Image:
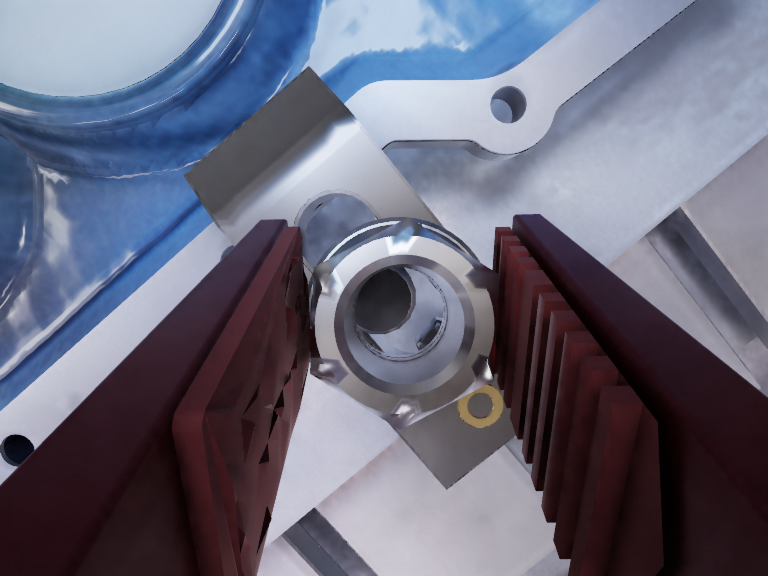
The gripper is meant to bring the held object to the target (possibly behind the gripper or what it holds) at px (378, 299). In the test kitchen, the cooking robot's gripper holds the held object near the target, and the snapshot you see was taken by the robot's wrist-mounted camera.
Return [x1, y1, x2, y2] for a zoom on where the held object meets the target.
[230, 140, 490, 400]
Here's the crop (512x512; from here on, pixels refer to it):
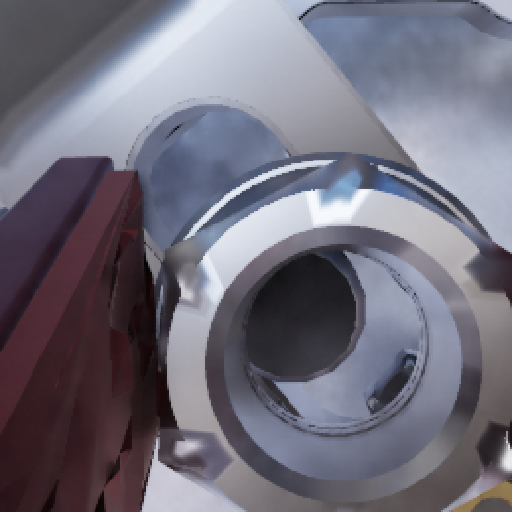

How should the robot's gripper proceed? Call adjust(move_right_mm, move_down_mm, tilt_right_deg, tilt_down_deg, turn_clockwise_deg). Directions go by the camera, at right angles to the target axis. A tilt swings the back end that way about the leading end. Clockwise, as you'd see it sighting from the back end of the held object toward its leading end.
adjust(-3.5, -0.7, 1, 6, 0)

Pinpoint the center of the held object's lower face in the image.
[332, 337]

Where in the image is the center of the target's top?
[291, 314]

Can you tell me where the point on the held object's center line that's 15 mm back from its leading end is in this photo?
[338, 351]

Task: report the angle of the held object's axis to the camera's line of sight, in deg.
4

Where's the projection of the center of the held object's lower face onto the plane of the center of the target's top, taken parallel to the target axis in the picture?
[327, 321]

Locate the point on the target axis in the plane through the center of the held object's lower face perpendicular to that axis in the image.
[293, 329]
